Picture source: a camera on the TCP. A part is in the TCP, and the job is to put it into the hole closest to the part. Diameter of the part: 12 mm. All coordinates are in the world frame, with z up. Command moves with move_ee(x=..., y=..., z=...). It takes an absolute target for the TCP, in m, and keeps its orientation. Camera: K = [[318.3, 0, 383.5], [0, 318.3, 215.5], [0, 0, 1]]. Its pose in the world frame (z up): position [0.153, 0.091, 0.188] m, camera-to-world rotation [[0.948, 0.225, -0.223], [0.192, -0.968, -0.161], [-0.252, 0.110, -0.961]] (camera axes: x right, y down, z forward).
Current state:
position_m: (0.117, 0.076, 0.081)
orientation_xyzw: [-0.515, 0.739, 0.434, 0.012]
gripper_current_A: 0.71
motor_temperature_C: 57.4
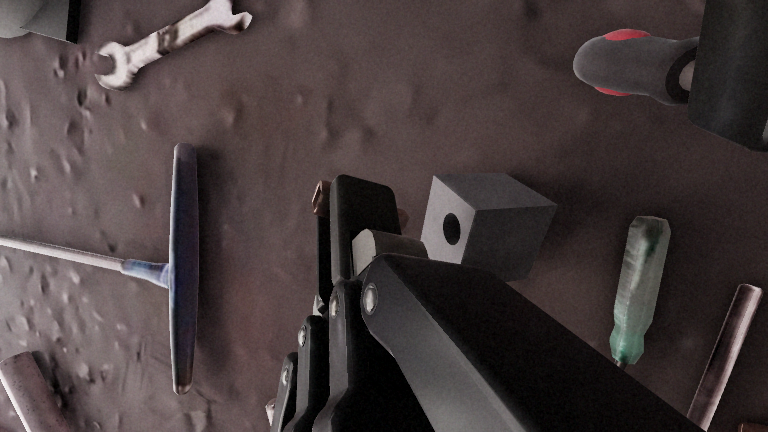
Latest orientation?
[-0.515, 0.739, 0.434, 0.012]
